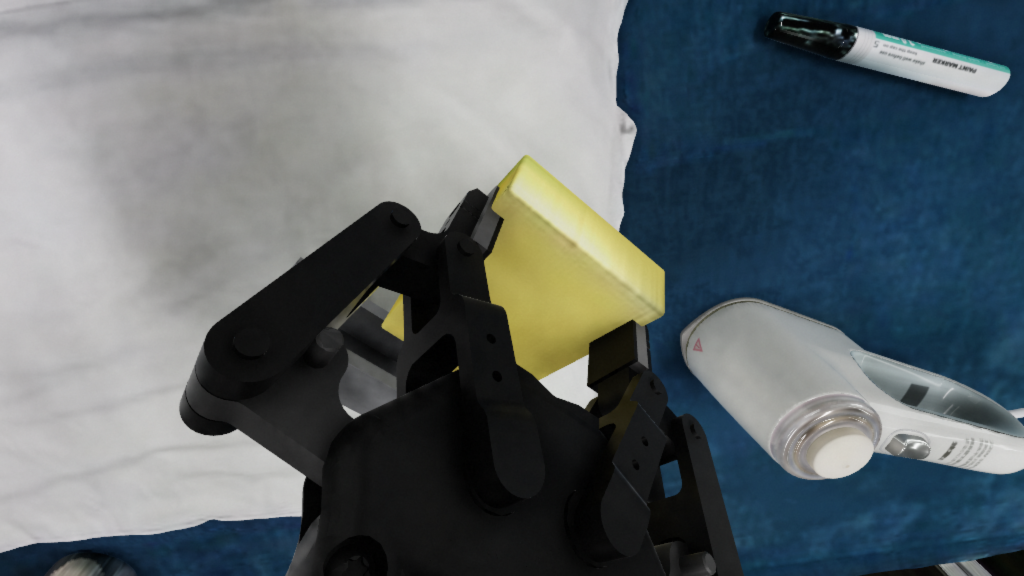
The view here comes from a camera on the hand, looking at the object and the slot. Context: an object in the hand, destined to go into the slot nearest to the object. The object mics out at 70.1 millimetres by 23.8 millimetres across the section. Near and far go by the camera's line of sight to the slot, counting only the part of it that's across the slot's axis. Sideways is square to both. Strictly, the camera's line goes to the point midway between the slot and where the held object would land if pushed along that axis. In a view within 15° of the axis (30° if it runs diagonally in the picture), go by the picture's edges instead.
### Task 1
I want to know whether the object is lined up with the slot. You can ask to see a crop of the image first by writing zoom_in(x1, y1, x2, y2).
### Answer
zoom_in(210, 100, 660, 550)
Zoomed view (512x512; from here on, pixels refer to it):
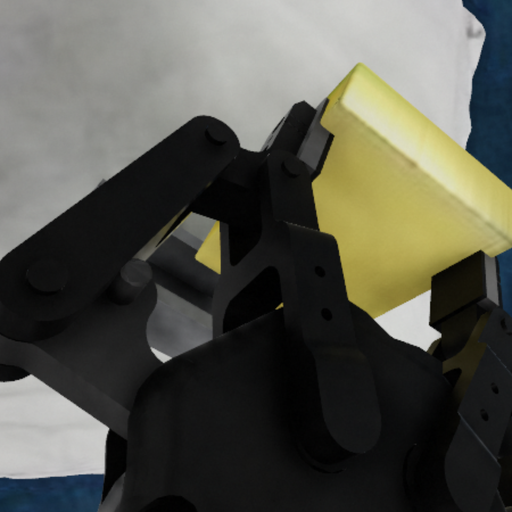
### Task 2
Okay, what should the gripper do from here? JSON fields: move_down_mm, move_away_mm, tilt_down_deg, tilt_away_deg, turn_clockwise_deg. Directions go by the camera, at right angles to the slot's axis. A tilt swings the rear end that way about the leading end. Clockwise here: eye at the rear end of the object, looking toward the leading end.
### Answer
{"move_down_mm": -22.1, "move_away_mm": -7.9, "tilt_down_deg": 2, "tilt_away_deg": -1, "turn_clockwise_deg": -1}
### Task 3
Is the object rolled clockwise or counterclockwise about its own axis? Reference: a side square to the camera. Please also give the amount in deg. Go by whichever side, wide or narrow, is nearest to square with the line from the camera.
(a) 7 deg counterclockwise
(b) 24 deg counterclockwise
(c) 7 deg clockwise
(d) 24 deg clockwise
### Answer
b
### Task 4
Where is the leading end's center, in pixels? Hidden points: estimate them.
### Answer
(273, 281)
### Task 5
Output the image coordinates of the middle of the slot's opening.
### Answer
(198, 278)
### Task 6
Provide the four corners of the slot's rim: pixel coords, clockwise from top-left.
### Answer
(144, 217), (269, 295), (251, 338), (115, 259)
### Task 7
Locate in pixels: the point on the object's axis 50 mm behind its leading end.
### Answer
(339, 231)
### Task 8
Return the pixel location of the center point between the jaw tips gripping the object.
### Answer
(392, 185)
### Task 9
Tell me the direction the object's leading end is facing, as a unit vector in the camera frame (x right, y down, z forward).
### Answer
[-0.58, 0.47, 0.66]
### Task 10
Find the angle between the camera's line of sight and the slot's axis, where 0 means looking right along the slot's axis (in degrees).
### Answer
30 deg
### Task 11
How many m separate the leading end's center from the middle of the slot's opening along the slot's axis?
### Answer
0.0339 m
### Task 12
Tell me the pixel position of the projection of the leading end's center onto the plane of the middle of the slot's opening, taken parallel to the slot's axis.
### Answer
(239, 305)
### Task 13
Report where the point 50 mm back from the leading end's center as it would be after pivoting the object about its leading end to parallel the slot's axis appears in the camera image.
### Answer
(340, 235)
